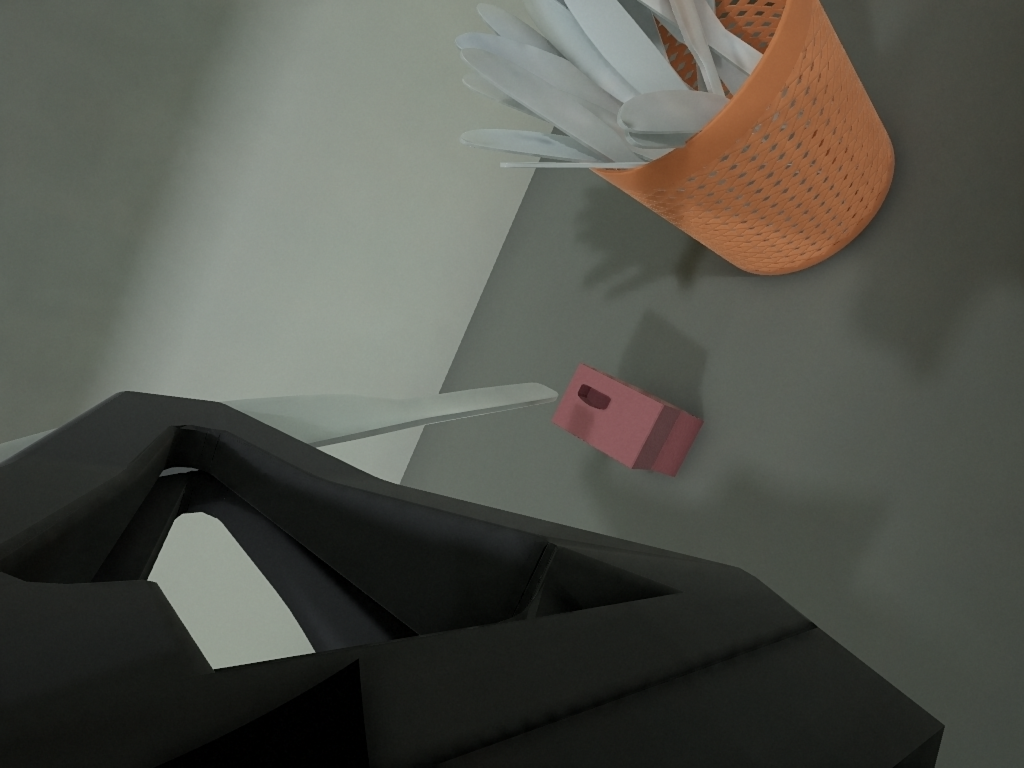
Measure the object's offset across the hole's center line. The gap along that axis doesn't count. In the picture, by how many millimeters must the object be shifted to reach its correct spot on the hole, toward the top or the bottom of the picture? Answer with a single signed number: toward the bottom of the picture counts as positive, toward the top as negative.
-2.3 mm
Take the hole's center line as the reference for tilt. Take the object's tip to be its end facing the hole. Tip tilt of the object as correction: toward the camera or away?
As correction, the tip should be tilted 10° toward the camera.
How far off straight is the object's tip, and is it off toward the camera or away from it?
10°, away from the camera
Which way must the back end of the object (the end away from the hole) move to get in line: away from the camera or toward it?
Away from the camera
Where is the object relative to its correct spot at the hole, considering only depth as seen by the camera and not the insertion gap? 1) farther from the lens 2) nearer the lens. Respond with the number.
2
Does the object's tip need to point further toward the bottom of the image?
Yes
